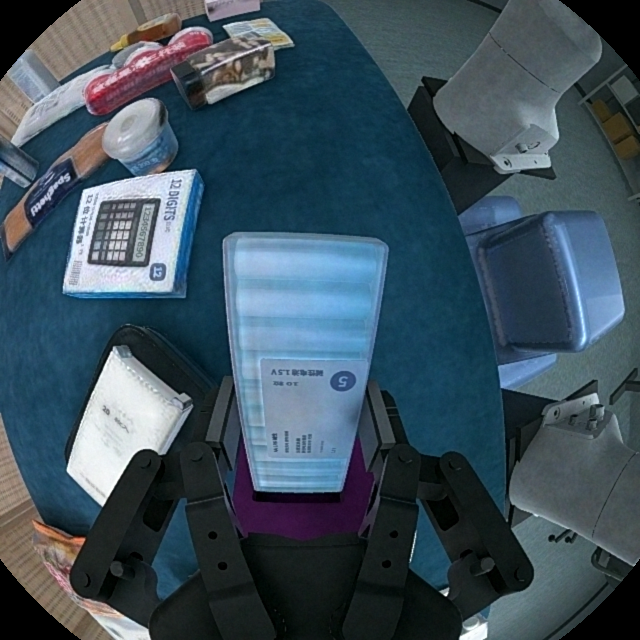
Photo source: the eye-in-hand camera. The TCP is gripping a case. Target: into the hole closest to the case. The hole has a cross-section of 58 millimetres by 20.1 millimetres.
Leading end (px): [298, 483]
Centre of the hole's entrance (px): [298, 489]
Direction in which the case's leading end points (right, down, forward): [-0.06, 0.90, 0.44]
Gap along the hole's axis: 5.1 mm
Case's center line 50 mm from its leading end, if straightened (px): [299, 441]
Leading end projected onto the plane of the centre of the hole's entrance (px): [298, 486]
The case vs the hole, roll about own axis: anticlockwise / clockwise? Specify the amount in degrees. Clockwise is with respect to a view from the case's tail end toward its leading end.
0°
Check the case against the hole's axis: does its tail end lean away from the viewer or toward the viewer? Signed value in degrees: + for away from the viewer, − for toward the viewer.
5
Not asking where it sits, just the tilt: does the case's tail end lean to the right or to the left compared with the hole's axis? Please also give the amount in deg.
0°
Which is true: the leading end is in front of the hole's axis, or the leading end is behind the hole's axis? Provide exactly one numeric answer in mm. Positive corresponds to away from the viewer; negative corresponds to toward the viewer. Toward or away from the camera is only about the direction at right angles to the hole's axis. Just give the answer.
2.3
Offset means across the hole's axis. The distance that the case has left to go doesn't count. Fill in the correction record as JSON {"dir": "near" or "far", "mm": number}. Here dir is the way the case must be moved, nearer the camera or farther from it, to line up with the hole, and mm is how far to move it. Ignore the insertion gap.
{"dir": "near", "mm": 2.3}
